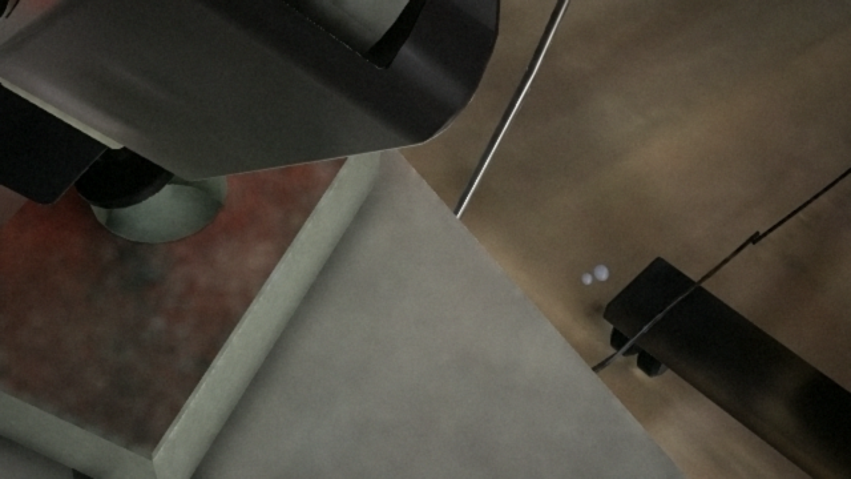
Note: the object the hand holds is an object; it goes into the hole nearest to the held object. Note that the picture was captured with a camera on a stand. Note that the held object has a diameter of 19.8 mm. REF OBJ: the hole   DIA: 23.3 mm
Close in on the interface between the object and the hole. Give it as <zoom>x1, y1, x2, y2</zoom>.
<zoom>0, 0, 360, 360</zoom>
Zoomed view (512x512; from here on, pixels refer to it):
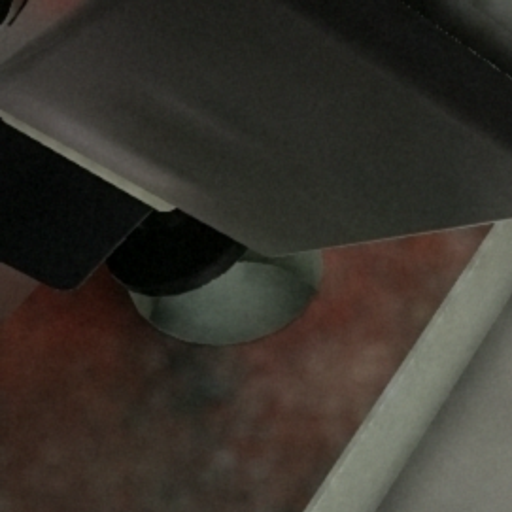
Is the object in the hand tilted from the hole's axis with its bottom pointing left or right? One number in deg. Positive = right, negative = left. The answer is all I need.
18
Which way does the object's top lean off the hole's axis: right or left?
Left
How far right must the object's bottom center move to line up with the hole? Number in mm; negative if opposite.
3.6
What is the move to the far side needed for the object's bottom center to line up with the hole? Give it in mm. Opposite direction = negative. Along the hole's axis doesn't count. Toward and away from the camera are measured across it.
-3.0
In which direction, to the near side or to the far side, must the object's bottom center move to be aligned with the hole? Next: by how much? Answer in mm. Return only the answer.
3.0 mm to the near side
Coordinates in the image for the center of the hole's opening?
(226, 268)
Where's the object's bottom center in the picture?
(188, 235)
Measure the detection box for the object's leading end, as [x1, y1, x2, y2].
[113, 174, 265, 300]
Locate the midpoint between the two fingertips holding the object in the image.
(20, 164)
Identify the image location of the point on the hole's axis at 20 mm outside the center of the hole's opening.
(204, 153)
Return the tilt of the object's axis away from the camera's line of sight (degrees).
50
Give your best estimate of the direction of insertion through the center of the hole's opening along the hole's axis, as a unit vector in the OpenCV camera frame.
[-0.08, 0.60, 0.79]
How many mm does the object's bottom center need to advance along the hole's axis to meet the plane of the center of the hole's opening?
3.8 mm
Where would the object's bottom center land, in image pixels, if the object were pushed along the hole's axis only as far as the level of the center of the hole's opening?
(193, 255)
